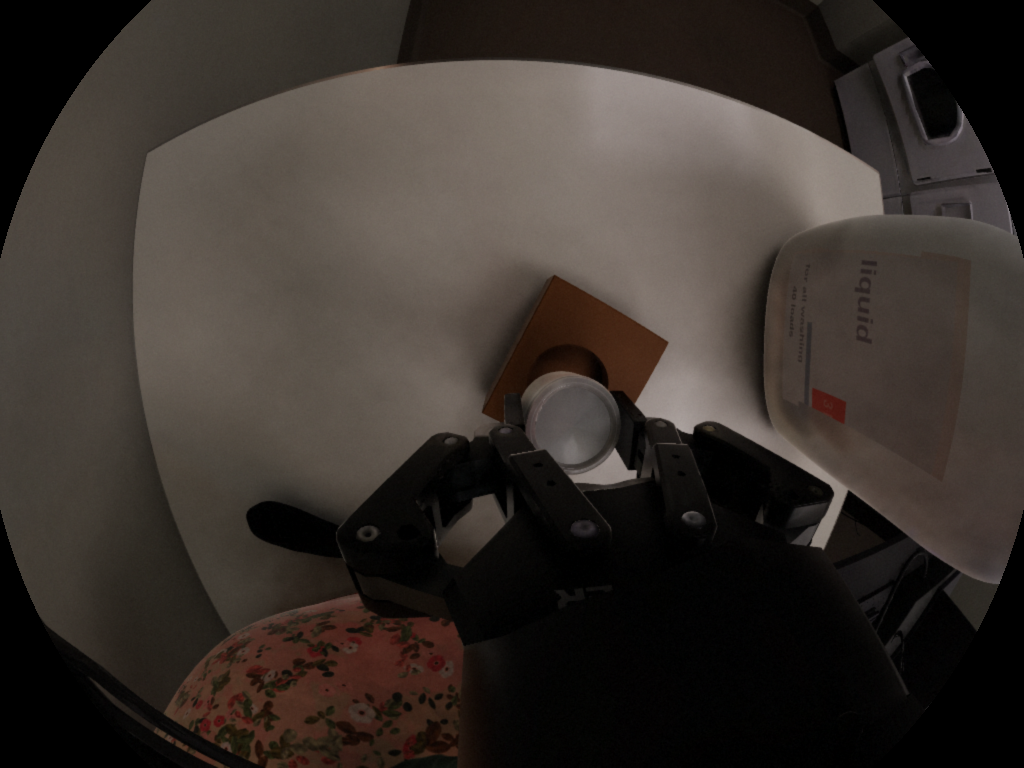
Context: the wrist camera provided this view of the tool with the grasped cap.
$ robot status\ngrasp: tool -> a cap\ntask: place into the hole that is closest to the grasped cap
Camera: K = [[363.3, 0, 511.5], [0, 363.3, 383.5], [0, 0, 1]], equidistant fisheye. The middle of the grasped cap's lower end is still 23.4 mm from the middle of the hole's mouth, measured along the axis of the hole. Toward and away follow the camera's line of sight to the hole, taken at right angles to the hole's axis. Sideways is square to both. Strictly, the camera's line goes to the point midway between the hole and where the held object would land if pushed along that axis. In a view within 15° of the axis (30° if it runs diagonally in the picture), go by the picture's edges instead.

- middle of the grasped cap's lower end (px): (561, 416)
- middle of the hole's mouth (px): (567, 386)
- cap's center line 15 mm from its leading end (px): (566, 423)
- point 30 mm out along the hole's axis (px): (577, 401)
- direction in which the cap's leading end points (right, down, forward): [-0.02, -0.11, 0.99]
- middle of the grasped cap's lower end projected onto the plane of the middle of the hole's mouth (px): (556, 403)
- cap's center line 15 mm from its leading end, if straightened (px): (566, 427)
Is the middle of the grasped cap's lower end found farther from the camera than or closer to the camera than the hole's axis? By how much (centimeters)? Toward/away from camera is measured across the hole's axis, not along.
0.5 cm farther
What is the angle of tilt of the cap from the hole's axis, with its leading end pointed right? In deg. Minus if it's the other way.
-4
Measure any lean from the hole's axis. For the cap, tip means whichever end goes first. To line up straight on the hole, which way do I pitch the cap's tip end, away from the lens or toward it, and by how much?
Toward the lens, 6°
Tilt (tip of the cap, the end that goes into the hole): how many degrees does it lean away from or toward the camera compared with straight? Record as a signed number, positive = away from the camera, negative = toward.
6°
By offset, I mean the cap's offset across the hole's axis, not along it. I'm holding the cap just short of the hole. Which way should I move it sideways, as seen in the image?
Right.
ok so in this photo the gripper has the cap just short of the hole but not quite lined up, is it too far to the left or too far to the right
too far to the left
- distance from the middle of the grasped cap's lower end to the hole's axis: 1.1 cm
